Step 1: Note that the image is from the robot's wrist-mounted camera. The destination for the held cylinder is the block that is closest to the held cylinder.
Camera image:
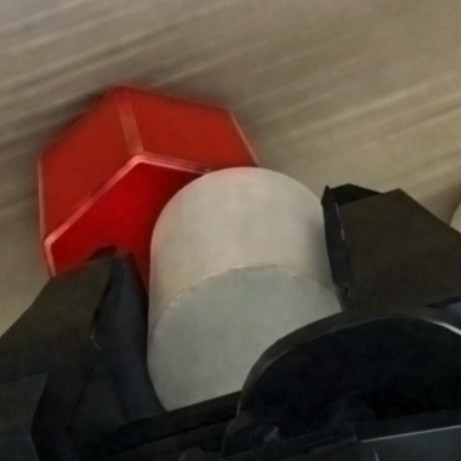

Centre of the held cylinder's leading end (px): (243, 247)
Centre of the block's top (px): (170, 271)
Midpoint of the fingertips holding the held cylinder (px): (249, 289)
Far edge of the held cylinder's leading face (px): (268, 322)
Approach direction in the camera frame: [-0.19, -0.22, 0.96]
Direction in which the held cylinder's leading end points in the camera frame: [-0.07, -0.33, 0.94]
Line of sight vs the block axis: 26.1°
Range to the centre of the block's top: 19.3 cm
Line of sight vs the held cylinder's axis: 31.2°
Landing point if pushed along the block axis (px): (238, 234)
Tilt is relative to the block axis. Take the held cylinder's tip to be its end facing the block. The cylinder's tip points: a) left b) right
b
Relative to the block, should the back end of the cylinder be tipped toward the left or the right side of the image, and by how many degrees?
Toward the right side, 8.6 degrees
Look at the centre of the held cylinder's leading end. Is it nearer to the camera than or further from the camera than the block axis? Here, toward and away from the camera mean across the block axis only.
Nearer
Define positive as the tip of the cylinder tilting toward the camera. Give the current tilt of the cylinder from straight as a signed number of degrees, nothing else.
4.5
